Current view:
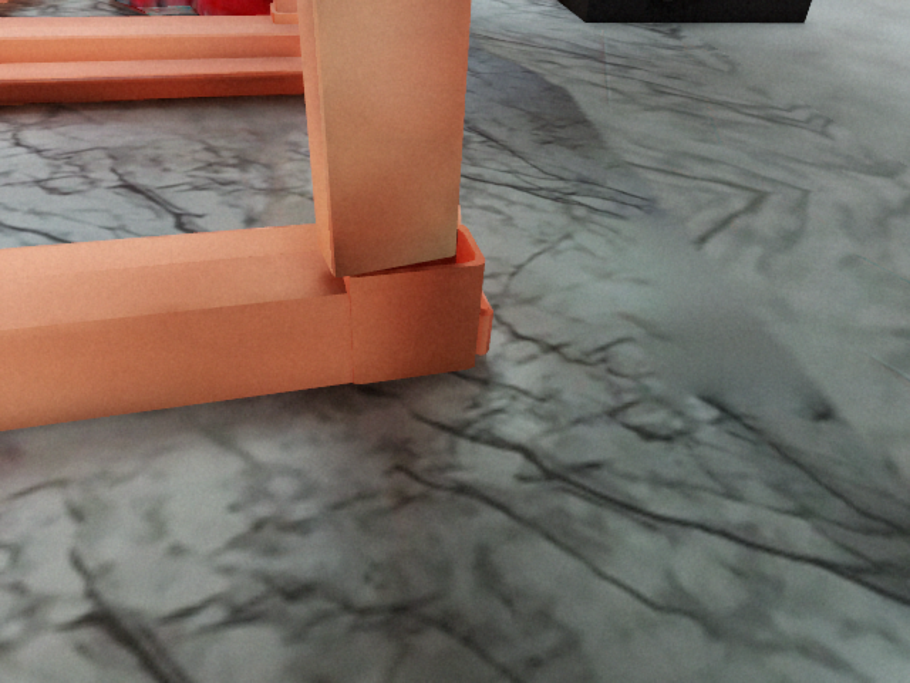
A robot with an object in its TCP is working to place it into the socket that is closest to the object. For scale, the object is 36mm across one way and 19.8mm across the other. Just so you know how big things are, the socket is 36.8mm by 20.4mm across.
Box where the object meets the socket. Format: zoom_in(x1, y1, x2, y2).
zoom_in(170, 0, 660, 490)
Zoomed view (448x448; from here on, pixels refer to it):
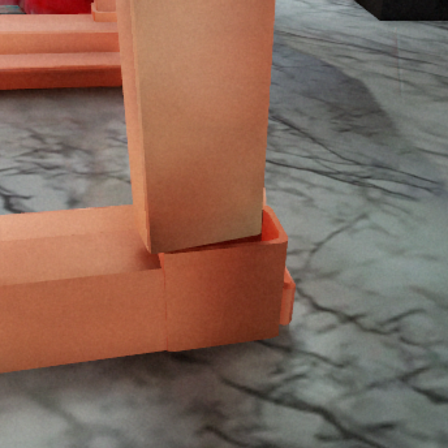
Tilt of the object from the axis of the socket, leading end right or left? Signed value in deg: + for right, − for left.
1
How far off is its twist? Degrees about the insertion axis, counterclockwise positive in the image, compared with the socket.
+7
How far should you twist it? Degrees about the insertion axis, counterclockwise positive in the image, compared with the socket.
-7
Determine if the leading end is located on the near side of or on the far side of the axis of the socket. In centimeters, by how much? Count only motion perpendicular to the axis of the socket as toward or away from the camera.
Near side, 0.35 cm
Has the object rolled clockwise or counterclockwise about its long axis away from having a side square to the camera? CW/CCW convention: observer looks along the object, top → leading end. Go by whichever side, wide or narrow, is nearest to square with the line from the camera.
Counterclockwise
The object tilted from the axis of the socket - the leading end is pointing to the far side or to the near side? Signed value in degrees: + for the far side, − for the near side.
2
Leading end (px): (197,226)
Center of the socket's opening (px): (219,227)
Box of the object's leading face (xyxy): [133, 202, 263, 255]
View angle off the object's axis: 57°
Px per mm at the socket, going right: 3.1
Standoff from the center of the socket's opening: 0.23 cm
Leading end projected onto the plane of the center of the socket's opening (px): (197,233)
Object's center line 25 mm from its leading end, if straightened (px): (197,152)
